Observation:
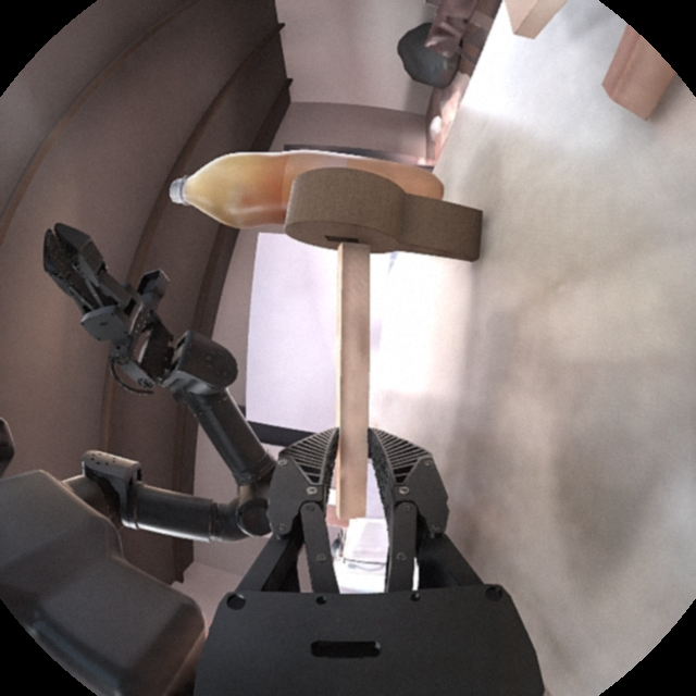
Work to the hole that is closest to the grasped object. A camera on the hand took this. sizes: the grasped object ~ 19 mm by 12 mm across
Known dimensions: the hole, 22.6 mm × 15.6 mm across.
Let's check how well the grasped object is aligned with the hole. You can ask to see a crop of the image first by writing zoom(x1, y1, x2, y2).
zoom(250, 190, 410, 350)
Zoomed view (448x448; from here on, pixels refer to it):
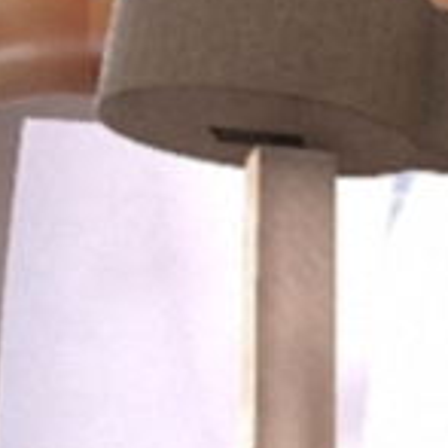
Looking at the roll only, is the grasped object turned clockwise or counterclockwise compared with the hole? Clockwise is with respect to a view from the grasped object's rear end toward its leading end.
clockwise
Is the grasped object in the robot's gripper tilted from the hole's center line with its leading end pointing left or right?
left
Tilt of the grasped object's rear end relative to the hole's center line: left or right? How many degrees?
right, 7°
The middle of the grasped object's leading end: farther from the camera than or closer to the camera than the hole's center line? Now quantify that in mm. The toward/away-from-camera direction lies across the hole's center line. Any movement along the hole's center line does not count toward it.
Can't tell exactly from this view: probably between 10 mm closer and 4 mm farther. A closer look or another angle would help.
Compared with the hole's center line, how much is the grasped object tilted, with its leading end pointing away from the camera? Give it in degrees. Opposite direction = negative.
+9
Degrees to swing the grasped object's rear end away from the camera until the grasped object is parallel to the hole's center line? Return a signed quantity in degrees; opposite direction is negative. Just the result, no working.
+9
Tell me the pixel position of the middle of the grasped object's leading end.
(290, 156)
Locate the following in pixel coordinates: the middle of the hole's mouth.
(259, 139)
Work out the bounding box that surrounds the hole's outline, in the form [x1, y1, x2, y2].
[207, 126, 308, 151]
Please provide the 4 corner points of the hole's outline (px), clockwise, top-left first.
(207, 126), (303, 136), (308, 151), (219, 142)
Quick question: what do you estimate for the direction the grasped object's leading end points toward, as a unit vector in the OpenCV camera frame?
[0.01, -1.00, 0.02]
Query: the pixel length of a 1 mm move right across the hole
4.2
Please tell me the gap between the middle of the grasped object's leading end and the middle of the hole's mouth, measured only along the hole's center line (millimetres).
3 mm
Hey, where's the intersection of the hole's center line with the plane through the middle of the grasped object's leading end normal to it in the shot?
(257, 150)
